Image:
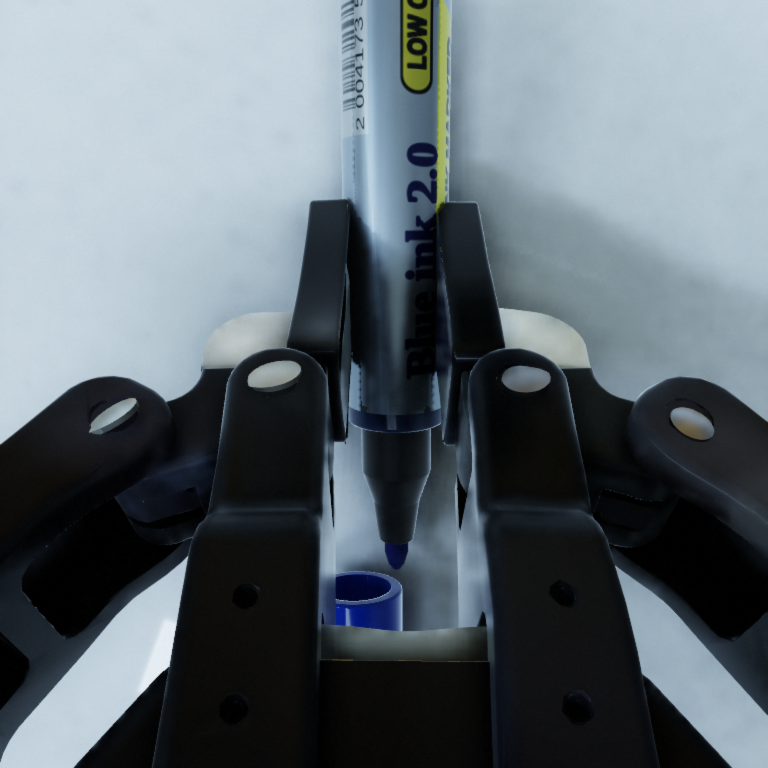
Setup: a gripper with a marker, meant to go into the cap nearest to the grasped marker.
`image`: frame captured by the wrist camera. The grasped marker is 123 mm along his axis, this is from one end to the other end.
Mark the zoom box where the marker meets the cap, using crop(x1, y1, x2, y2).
crop(230, 420, 520, 710)
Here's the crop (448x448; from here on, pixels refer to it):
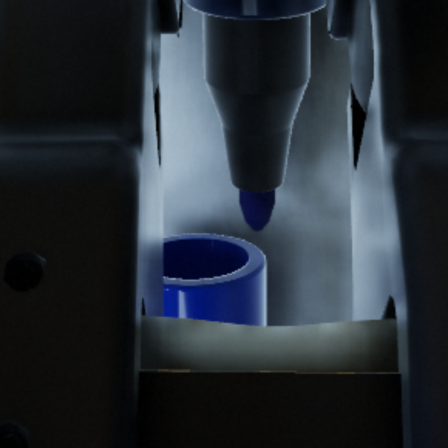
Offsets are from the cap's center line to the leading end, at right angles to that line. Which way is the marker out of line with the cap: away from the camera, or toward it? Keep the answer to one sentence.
It is out of line away from the camera.
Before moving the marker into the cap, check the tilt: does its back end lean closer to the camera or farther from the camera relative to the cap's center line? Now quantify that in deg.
Closer, 10°
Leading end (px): (257, 230)
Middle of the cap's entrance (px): (194, 258)
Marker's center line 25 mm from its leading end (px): (256, 44)
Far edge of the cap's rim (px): (196, 238)
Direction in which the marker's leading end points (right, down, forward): [0.01, 0.97, 0.23]
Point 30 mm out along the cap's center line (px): (191, 19)
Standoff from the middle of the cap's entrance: 2.3 mm
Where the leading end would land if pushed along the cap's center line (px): (257, 248)
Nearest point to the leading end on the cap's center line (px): (194, 239)
